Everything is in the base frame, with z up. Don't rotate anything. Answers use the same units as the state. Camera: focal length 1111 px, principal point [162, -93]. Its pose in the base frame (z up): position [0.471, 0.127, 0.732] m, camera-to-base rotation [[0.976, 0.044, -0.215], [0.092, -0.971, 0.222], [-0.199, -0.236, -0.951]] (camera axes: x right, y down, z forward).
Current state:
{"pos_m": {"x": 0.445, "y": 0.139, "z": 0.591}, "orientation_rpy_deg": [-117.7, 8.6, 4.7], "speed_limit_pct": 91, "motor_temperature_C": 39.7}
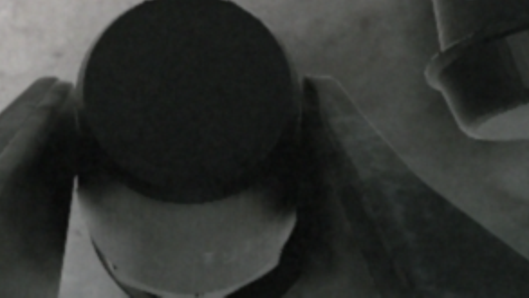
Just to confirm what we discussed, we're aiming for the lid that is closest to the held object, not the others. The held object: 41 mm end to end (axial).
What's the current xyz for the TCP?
{"x": 0.445, "y": 0.139, "z": 0.591}
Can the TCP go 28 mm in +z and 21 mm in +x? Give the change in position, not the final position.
{"x": 0.021, "y": 0.000, "z": 0.028}
